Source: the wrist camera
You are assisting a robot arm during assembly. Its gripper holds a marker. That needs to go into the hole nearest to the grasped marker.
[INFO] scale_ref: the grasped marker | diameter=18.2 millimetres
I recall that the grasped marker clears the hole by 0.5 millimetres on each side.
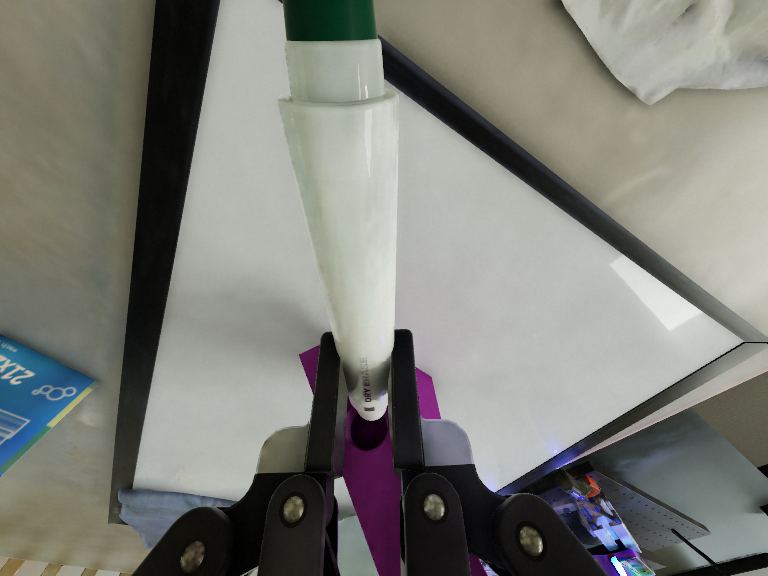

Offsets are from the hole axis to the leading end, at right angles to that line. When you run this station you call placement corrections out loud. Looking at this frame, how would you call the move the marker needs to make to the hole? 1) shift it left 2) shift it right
1

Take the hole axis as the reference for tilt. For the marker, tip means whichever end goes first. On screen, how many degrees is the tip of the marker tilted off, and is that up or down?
13°, down

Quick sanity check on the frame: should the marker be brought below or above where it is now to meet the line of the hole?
Below

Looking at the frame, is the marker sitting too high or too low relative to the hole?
Too high

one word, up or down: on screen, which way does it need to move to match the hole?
down
